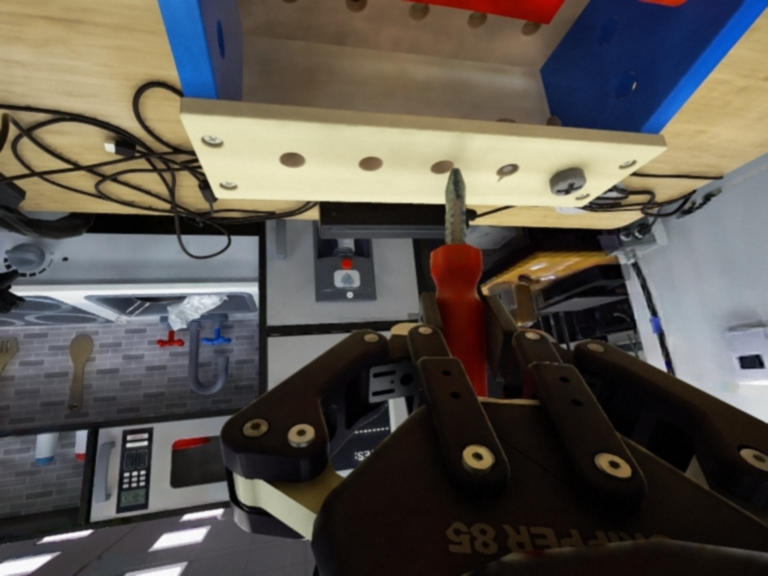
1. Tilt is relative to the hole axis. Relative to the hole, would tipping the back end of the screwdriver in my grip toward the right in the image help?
Yes
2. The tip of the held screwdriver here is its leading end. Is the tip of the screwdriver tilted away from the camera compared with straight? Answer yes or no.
yes
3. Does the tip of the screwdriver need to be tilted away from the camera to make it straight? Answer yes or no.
no
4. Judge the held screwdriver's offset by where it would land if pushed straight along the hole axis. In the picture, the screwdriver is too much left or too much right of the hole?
Too much right
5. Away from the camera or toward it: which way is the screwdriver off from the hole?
toward
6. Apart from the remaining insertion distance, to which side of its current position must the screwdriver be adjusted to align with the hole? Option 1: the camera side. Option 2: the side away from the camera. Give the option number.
2
